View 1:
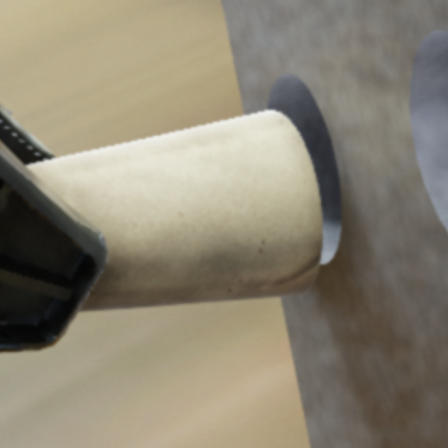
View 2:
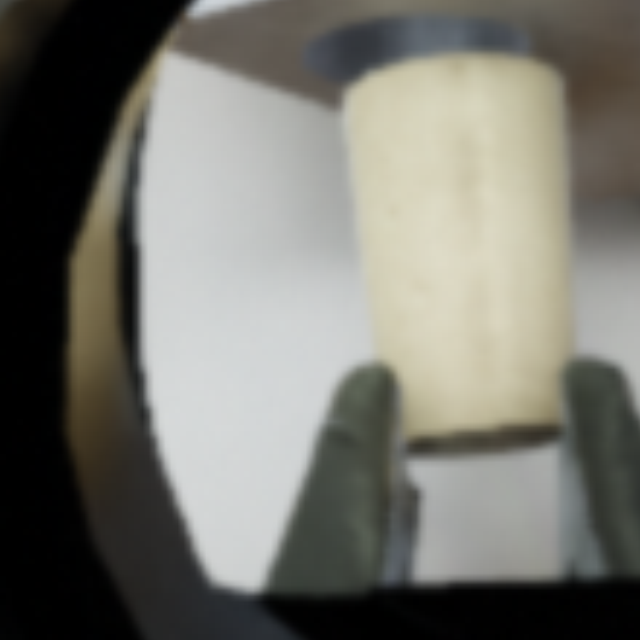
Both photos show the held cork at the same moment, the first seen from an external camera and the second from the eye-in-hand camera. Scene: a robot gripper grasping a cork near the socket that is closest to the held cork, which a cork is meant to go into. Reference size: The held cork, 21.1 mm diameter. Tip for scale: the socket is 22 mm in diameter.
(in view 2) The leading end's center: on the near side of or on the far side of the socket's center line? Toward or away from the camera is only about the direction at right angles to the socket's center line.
Far side
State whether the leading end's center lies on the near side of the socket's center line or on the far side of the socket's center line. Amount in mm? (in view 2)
1.8 mm to the far side
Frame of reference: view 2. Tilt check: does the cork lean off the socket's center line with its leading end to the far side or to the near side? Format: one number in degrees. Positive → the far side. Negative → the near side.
3.7
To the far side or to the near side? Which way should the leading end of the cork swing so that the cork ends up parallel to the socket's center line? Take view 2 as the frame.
Near side
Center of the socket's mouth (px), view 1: x=303, y=168
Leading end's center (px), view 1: x=285, y=202
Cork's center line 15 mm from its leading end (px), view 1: x=161, y=221
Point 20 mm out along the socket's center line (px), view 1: x=137, y=201
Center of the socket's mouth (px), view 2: x=416, y=53
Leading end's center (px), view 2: x=453, y=93
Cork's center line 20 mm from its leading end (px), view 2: x=471, y=313
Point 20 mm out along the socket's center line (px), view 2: x=426, y=273
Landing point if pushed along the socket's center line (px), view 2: x=451, y=57
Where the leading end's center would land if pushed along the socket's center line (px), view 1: x=314, y=196
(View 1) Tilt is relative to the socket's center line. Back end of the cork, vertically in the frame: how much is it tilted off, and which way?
2.6°, up
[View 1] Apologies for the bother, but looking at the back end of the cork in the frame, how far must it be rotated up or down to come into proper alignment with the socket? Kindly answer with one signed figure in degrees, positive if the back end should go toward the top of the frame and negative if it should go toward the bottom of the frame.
-2.6°
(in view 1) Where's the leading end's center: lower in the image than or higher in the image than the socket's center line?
Lower
